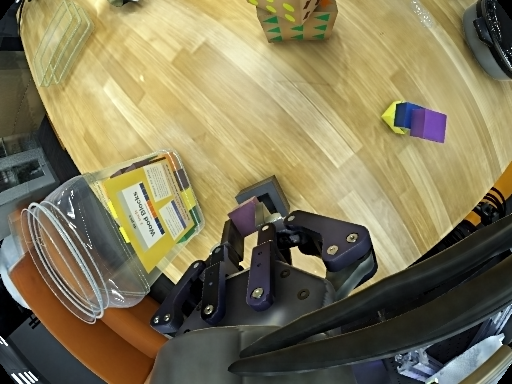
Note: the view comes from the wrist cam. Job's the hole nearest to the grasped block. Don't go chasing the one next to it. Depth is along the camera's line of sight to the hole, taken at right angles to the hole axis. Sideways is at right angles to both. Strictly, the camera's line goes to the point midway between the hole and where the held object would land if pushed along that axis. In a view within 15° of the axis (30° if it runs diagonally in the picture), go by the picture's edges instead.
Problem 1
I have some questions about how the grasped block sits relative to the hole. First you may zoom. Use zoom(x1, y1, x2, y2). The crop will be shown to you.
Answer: zoom(190, 160, 290, 260)
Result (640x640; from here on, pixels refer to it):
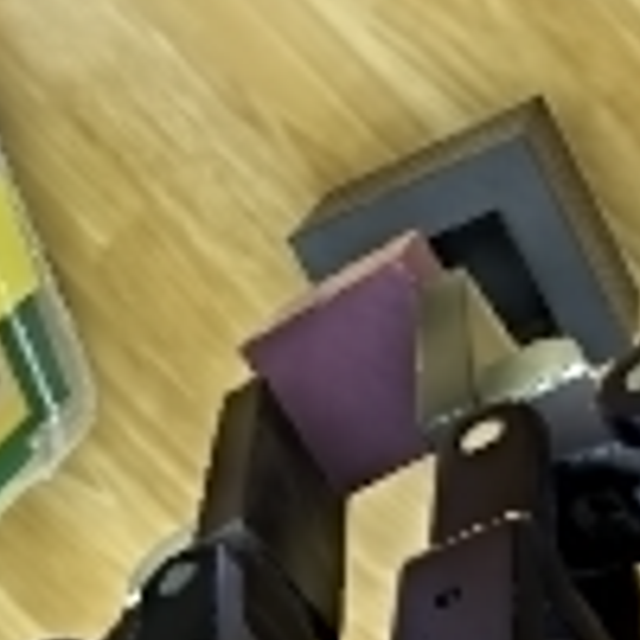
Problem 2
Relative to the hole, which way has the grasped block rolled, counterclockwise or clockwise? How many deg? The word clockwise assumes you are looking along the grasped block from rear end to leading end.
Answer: 4 degrees counterclockwise
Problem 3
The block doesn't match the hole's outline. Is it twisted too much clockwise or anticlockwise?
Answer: anticlockwise
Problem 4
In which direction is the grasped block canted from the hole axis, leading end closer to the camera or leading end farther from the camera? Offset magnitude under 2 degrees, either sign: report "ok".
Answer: Farther
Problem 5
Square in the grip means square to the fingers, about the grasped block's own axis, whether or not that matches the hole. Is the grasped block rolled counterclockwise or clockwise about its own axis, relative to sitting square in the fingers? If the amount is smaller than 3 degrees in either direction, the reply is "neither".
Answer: neither
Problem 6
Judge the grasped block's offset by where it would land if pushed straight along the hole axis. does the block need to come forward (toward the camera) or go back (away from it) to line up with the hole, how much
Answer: back, 3.8 mm
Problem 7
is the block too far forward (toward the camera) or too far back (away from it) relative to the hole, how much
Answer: too far forward, 3.8 mm
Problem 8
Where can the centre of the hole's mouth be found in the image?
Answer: [464, 302]
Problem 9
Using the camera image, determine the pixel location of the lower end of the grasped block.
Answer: [389, 339]
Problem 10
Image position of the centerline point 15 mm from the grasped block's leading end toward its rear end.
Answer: [376, 364]
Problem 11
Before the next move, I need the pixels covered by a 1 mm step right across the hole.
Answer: 5.8
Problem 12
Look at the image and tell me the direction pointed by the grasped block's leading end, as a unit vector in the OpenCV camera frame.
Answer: [0.10, -0.14, 0.99]
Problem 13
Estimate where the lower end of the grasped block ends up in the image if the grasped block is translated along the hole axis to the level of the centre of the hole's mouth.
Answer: [430, 263]
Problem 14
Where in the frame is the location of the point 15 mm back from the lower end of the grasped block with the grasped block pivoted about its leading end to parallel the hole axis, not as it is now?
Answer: [365, 382]
